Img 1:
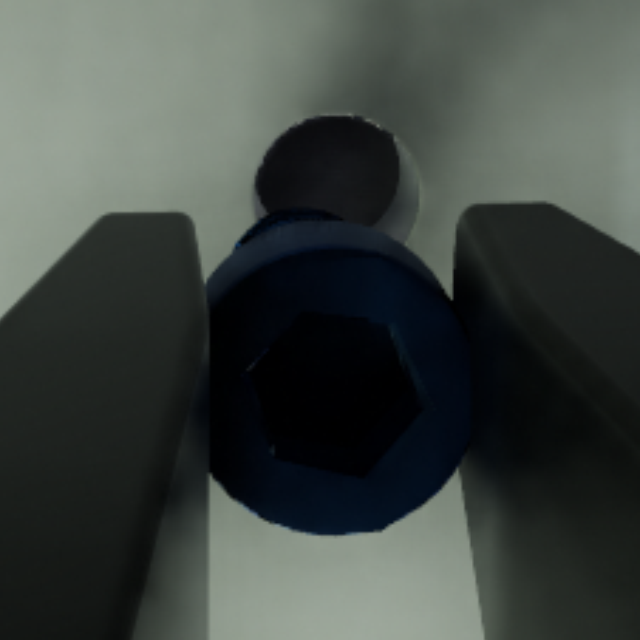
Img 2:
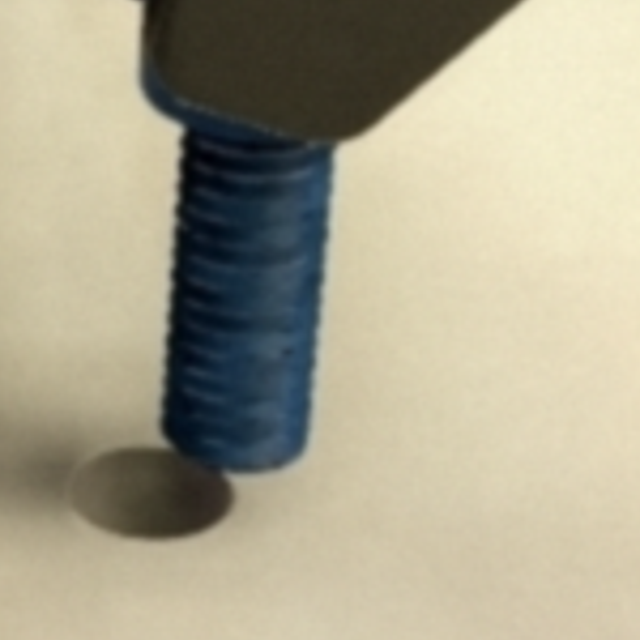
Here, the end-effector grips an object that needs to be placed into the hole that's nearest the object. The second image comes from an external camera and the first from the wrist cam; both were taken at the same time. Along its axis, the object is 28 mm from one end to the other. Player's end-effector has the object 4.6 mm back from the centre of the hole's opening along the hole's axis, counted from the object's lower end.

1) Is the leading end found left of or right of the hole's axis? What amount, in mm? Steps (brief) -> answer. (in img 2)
Leading end at [233, 437], hole at [150, 490]
Gap along the axis ≈ 4.6 mm
Pushed straight in, it lands at [229, 508]
Its miss has a component of 79.7 px right
Scale that way ≈ 18.15 px/mm
Offset = 79.7 / 18.15 = 4.4 mm
Answer: Right, 4.4 mm

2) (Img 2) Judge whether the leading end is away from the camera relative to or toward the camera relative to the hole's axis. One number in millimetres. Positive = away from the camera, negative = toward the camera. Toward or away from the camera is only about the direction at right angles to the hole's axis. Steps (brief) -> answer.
Leading end at [233, 437], hole at [150, 490]
Gap along the axis ≈ 4.6 mm
Pushed straight in, it lands at [229, 508]
Its miss has a component of 13.4 px toward the camera
Scale that way ≈ 10.23 px/mm
Offset = 13.4 / 10.23 = 1.3 mm
Answer: -1.3
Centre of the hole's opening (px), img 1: [336, 196]
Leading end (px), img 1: [300, 280]
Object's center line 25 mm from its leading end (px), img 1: [327, 376]
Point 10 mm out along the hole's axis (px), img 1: [345, 218]
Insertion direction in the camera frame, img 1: [0.05, -0.07, 1.00]
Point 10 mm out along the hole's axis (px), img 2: [158, 333]
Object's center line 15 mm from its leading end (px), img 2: [254, 188]
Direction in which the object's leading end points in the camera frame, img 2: [-0.07, 0.91, 0.40]
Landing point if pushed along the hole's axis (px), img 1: [297, 268]
